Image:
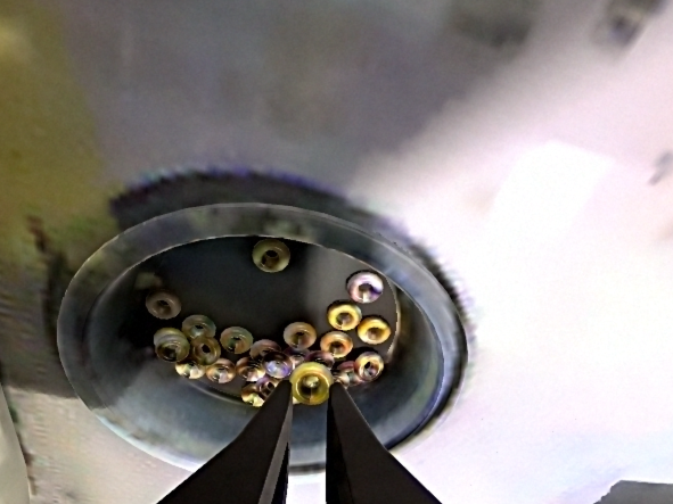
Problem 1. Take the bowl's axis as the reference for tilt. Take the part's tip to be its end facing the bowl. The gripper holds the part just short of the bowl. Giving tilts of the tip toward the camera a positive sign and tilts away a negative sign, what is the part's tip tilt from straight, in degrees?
-23°
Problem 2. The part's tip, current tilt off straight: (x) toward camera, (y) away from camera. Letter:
y
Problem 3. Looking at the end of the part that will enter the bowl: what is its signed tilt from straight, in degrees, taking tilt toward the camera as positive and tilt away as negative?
-23°
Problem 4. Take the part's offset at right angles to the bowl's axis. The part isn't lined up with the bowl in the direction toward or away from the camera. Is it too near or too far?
Too near
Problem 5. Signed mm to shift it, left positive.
12.5 mm
